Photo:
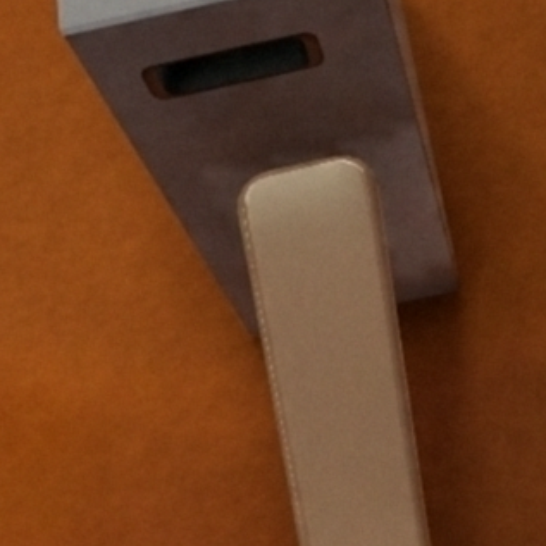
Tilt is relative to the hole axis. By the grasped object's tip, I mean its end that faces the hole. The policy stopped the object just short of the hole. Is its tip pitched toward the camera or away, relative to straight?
Its tip is pitched away from the camera.

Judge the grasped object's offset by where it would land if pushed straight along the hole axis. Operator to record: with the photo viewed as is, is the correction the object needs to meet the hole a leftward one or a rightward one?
Leftward

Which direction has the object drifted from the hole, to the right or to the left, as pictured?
It has drifted to the right.

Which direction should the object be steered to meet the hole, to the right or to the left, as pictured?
It should be steered to the left.
